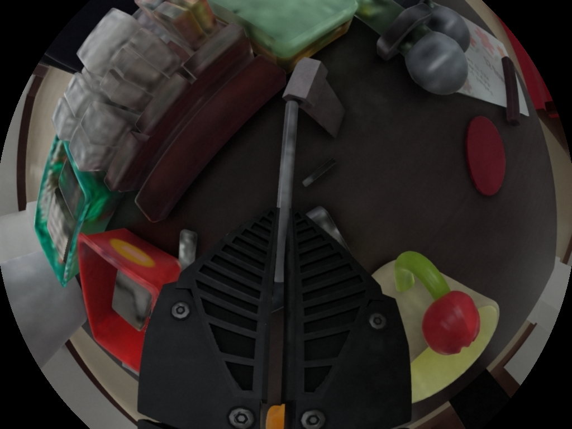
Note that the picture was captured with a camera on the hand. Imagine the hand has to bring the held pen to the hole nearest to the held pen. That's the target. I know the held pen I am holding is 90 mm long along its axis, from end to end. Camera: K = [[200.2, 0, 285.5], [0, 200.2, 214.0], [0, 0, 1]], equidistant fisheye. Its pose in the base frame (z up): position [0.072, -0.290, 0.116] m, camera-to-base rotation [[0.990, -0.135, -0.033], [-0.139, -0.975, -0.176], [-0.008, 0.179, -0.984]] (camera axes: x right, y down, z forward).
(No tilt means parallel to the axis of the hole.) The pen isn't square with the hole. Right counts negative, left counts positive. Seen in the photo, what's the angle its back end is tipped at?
-14°
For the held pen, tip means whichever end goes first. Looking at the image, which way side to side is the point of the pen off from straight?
Left
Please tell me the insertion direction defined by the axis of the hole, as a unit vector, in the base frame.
[0.47, 0.88, 0.00]
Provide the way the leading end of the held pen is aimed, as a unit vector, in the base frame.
[0.21, 0.95, -0.22]
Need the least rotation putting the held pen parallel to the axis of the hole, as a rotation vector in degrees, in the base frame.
[11, -6, -15]
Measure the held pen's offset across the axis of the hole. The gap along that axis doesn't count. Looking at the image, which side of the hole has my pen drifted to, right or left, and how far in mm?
Left, 2.6 mm
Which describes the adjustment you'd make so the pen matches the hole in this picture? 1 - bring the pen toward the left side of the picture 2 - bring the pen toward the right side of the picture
2
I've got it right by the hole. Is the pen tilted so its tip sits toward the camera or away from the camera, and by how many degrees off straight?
Tip away from the camera, 15°
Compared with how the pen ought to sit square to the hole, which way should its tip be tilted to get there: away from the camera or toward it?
Toward it
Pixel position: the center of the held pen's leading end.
(292, 103)
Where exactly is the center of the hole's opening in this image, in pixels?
(297, 102)
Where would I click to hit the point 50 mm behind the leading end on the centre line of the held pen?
(284, 195)
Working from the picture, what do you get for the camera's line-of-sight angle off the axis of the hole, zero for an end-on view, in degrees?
69 degrees
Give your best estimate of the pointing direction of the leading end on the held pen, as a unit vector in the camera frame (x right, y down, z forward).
[0.08, -1.00, 0.04]
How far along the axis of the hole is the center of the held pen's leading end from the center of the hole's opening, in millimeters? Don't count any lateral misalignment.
1.8 mm
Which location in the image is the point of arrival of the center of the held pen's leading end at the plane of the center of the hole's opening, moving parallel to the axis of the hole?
(293, 100)
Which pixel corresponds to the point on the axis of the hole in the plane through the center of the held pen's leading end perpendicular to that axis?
(296, 104)
